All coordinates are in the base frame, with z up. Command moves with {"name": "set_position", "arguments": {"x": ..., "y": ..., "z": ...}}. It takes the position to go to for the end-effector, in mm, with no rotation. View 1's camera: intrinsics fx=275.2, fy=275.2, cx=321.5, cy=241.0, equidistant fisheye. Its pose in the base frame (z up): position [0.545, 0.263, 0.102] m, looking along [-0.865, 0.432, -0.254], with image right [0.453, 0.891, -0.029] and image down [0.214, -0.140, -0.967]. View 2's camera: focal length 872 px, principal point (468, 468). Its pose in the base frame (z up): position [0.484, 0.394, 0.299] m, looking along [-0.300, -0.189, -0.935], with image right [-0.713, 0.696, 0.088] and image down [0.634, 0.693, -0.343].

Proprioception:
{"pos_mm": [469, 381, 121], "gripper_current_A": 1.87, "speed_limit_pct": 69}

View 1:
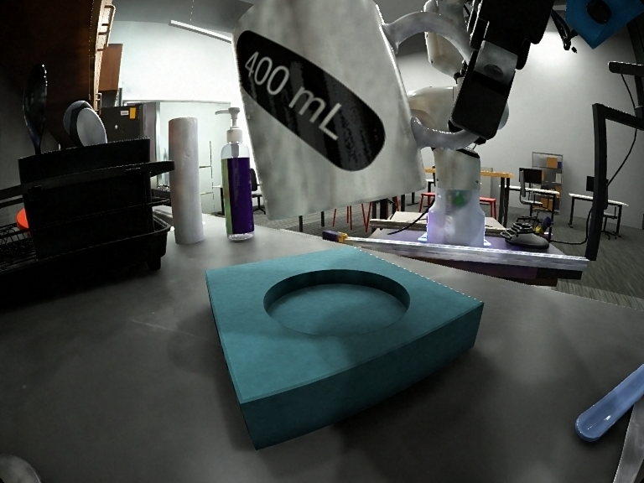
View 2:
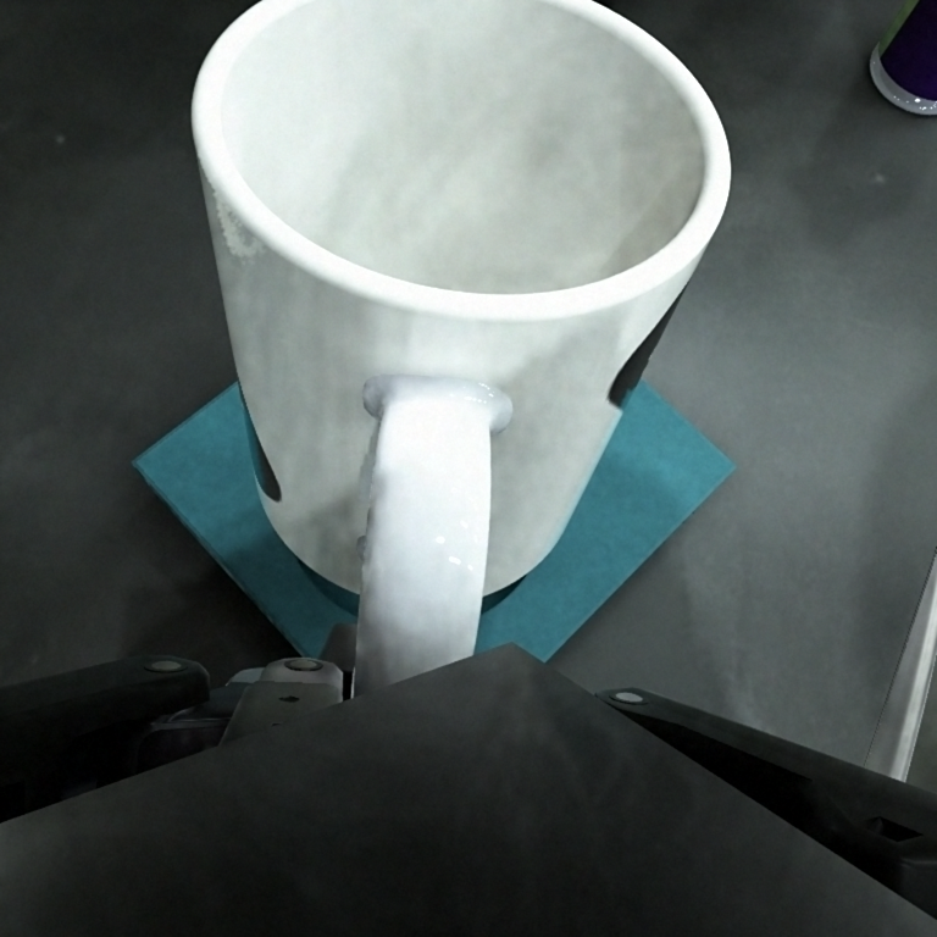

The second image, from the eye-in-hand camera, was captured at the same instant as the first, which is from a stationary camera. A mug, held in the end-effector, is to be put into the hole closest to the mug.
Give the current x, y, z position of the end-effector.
[469, 381, 121]
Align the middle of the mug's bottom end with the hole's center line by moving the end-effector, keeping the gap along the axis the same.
{"name": "set_position", "arguments": {"x": 463, "y": 377, "z": 121}}
